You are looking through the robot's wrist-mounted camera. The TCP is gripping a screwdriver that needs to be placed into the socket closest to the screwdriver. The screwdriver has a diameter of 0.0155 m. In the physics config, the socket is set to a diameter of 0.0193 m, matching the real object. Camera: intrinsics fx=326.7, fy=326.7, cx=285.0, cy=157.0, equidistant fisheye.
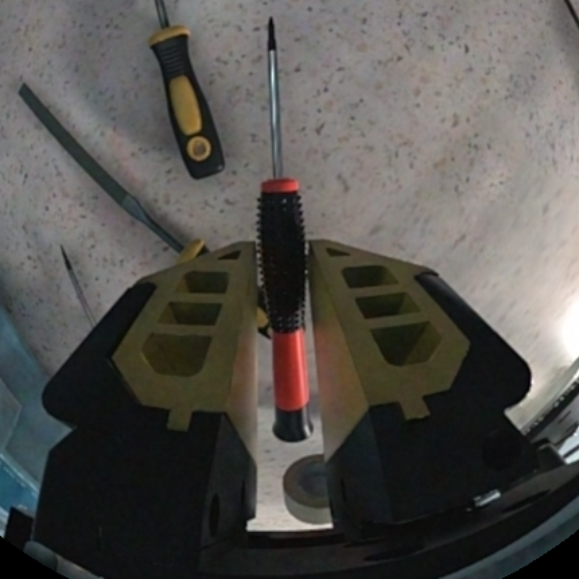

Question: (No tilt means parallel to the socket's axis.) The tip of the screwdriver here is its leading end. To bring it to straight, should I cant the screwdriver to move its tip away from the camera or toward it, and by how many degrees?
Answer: Tip away from the camera, 4°
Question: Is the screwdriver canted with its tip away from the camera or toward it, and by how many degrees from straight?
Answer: Tip toward the camera, 4°
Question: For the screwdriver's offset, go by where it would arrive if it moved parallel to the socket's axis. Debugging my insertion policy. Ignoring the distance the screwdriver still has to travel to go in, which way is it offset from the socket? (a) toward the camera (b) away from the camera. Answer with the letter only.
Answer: b
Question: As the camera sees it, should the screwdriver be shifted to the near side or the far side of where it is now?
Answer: the near side
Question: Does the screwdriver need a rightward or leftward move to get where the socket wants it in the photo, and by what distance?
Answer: Rightward, 10 mm
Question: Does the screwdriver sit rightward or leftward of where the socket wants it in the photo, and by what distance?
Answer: Leftward, 10 mm
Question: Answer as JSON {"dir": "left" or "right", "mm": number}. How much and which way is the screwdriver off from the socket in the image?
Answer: {"dir": "left", "mm": 10}
